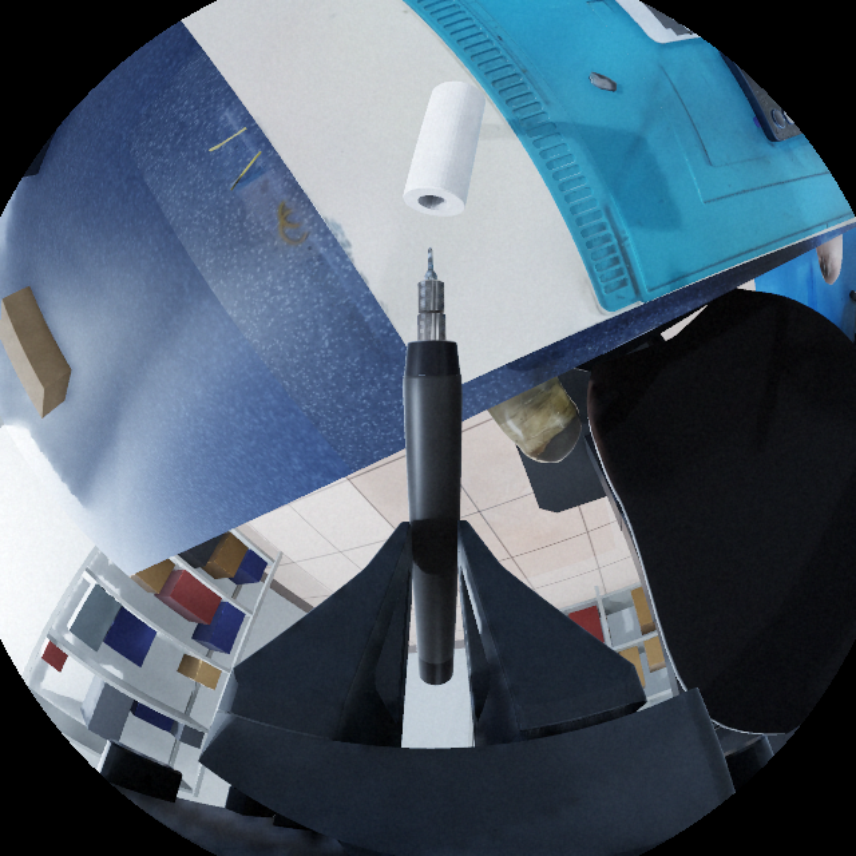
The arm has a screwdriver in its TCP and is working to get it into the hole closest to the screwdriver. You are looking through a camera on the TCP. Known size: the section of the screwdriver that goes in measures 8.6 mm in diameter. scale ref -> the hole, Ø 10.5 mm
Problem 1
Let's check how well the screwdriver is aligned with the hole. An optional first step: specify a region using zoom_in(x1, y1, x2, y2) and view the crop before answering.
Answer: zoom_in(320, 160, 520, 360)
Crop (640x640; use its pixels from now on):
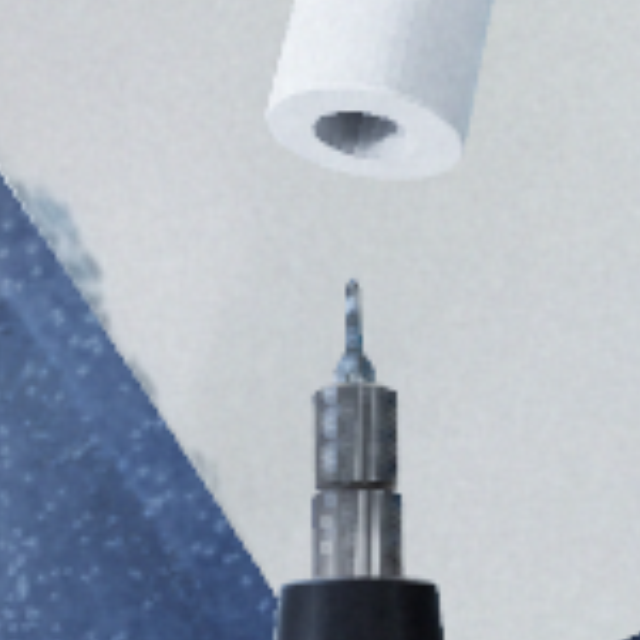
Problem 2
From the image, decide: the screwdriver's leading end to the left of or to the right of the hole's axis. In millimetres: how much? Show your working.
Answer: Leading end at (352, 278), hole at (364, 136)
Gap along the axis ≈ 15.8 mm
Pushed straight in, it lands at (381, 140)
Its miss has a component of 17.3 px to the right
Scale that way ≈ 10.09 px/mm
Offset = 17.3 / 10.09 = 1.7 mm
Final answer: 1.7 mm right
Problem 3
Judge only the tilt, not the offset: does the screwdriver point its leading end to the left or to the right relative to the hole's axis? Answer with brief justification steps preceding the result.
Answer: Leading end at (352, 278)
20 mm back along its center line: (356, 476)
If it were straight, that would be at (314, 472)
The difference has a component of 42.0 px to the right
At about 10.6 px/mm, that's 42.0 / 10.6 = 4.0 mm
Its back end leans asin(4.0 / 20) = 12° that way, so its leading end points to the left
Final answer: Left
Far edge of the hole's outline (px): (360, 157)
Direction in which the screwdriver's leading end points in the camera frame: [-0.02, -0.98, -0.21]
